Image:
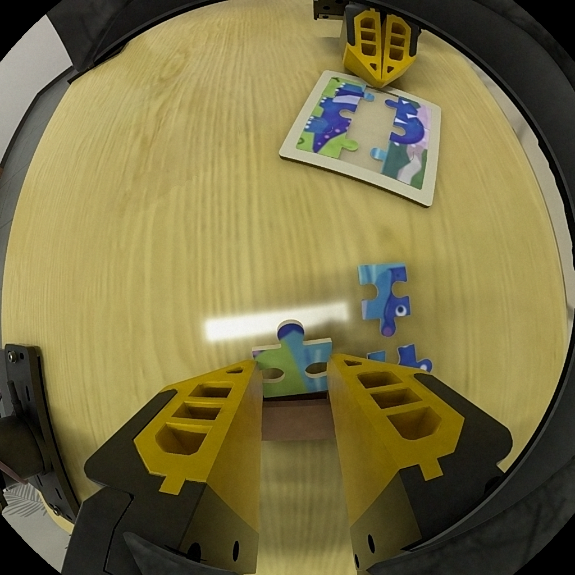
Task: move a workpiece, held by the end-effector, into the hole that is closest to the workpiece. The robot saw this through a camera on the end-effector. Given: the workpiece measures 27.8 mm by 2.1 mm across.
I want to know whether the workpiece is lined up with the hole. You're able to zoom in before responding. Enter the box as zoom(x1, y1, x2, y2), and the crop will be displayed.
zoom(230, 290, 370, 430)
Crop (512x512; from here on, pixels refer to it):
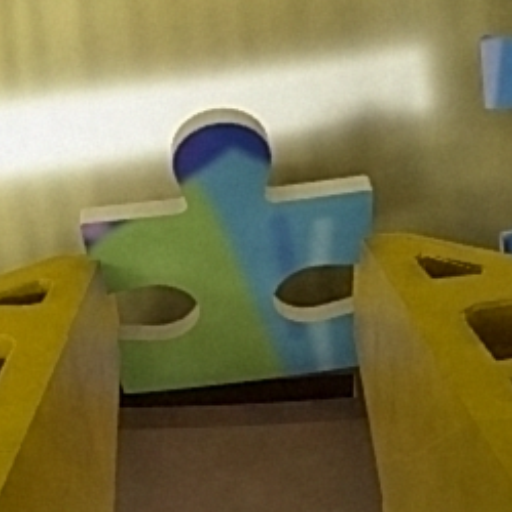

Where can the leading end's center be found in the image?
(243, 374)

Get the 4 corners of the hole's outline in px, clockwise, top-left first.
(109, 384), (353, 373), (356, 396), (106, 407)

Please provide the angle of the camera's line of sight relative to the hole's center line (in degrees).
38.9

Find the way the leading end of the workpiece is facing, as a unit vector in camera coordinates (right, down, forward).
[0.08, 0.85, 0.52]

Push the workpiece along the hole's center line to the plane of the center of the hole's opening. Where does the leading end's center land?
(245, 391)

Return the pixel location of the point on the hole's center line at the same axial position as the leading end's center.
(228, 375)

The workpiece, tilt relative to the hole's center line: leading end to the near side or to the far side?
Far side

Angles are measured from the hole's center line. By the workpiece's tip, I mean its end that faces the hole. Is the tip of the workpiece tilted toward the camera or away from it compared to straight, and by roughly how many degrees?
Away from the camera, 5.5°

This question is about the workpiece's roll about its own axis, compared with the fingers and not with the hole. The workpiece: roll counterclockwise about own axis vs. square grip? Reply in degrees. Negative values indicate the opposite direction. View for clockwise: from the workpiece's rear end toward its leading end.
+2.9

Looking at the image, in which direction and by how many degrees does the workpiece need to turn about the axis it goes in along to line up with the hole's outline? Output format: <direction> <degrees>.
clockwise 5.6

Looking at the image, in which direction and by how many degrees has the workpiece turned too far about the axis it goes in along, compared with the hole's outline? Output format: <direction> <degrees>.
counterclockwise 5.6

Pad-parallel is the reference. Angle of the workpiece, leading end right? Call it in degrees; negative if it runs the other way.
+1.6

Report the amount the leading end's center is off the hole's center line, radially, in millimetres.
2
